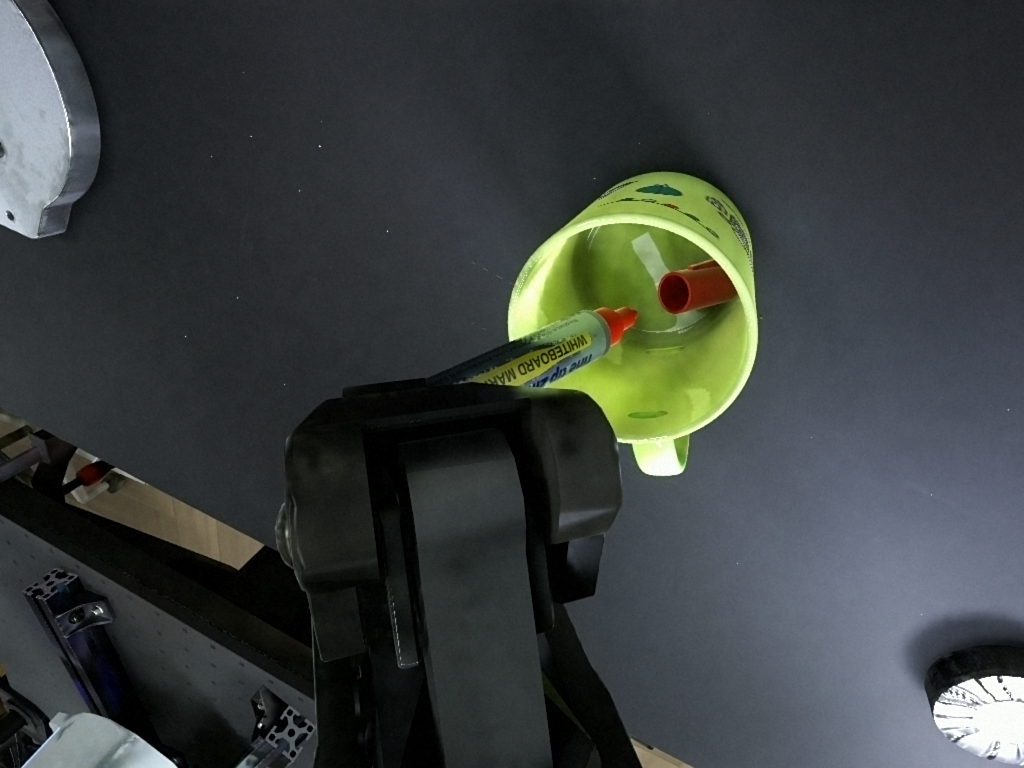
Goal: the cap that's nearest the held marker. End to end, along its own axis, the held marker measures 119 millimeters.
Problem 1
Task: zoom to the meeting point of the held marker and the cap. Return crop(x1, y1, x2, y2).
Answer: crop(540, 170, 800, 430)
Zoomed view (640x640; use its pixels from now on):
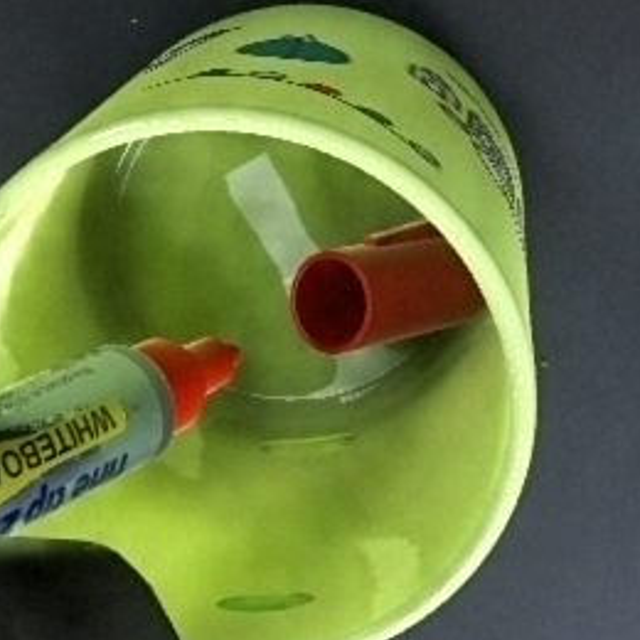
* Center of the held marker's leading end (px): (238, 349)
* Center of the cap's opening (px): (329, 303)
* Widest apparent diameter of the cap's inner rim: 89 px
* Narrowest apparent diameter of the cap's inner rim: 69 px
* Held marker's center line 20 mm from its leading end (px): (157, 388)
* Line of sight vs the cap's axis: 41°
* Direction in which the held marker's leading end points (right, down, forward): [0.72, -0.36, 0.59]
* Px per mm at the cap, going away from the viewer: 4.6
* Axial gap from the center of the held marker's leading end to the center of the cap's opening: 30.5 mm
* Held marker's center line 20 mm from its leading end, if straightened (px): (142, 370)
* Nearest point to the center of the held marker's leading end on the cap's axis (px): (200, 329)
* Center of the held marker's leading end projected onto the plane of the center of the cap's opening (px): (368, 321)
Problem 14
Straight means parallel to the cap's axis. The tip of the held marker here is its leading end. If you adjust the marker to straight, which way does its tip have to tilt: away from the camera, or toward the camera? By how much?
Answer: Toward the camera, 6 degrees
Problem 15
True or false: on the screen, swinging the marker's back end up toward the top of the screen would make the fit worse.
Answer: False
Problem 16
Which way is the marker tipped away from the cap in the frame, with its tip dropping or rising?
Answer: rising
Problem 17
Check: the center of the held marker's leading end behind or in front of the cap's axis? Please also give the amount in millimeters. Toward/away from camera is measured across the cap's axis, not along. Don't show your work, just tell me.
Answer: 7.3 mm in front
